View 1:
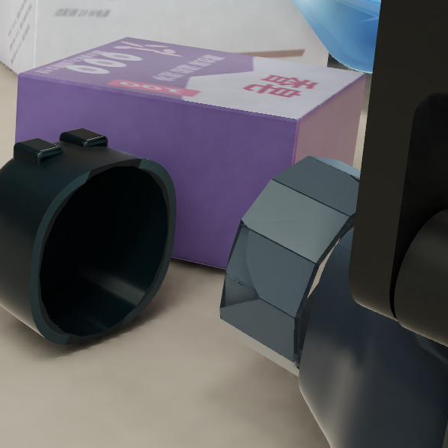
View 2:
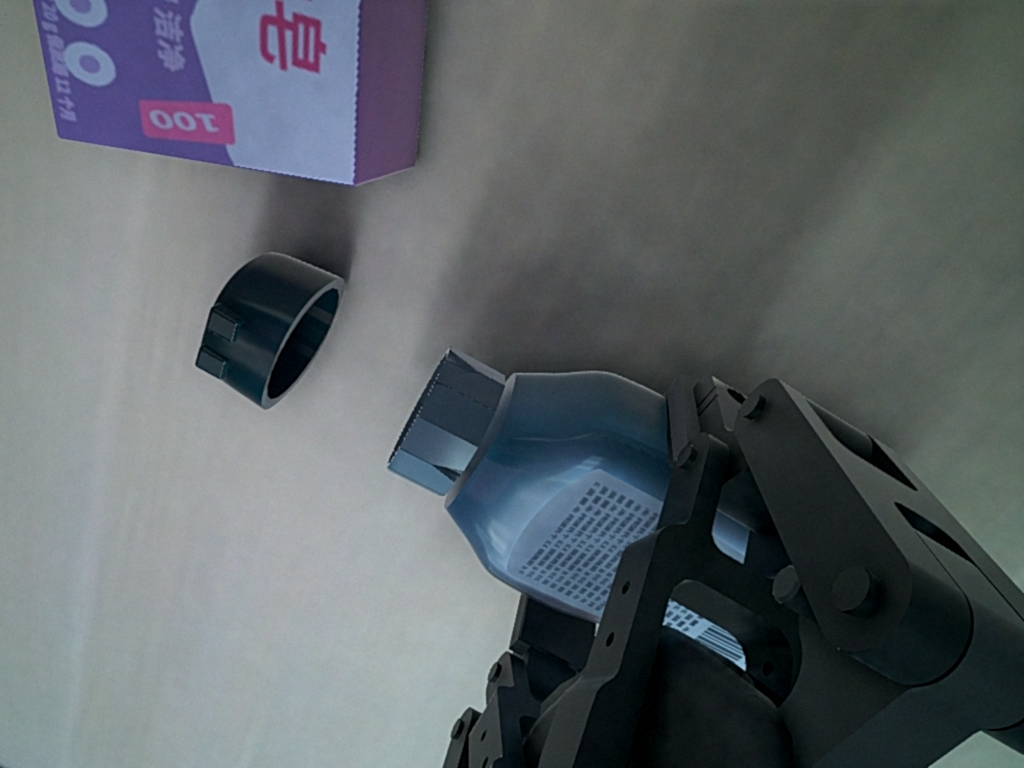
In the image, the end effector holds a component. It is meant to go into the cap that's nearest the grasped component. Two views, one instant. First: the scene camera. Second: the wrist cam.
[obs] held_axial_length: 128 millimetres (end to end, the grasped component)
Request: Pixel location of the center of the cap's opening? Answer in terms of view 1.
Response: [107, 252]

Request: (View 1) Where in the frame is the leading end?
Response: [286, 249]

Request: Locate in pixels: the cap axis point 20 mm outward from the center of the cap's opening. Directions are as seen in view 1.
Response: [184, 287]

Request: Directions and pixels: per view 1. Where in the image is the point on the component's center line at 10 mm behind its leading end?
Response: [332, 273]

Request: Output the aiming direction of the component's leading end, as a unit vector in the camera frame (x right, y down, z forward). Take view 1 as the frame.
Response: [-0.66, -0.38, 0.64]

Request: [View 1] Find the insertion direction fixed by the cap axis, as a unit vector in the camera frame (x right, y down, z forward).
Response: [-0.69, -0.30, 0.65]

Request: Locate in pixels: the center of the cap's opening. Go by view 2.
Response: [304, 343]

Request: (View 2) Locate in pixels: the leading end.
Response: [417, 407]

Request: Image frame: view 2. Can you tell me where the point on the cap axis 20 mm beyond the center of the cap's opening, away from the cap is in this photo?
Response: [369, 379]

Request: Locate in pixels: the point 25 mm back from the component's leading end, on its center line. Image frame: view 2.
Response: [502, 452]

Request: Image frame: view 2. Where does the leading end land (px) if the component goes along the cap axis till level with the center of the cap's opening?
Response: [292, 337]

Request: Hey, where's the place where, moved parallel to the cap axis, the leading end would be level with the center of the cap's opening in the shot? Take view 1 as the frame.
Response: [138, 190]

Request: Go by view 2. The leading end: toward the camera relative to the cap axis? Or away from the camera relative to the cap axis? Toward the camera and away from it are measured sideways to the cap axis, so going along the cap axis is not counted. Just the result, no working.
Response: toward

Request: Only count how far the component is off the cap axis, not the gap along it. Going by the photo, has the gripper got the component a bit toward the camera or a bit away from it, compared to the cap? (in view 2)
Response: A bit toward the camera, 13 mm.

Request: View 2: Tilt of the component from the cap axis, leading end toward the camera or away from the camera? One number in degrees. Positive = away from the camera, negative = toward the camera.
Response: -5

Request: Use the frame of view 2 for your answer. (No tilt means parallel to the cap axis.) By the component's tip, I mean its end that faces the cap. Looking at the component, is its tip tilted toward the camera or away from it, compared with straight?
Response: toward

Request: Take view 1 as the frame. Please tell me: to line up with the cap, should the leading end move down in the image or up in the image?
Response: down

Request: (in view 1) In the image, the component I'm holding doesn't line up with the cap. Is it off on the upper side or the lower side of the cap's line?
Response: upper

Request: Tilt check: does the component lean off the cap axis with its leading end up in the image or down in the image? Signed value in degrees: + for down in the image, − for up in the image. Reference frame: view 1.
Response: -5

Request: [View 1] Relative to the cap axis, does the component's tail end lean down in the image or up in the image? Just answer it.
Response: down
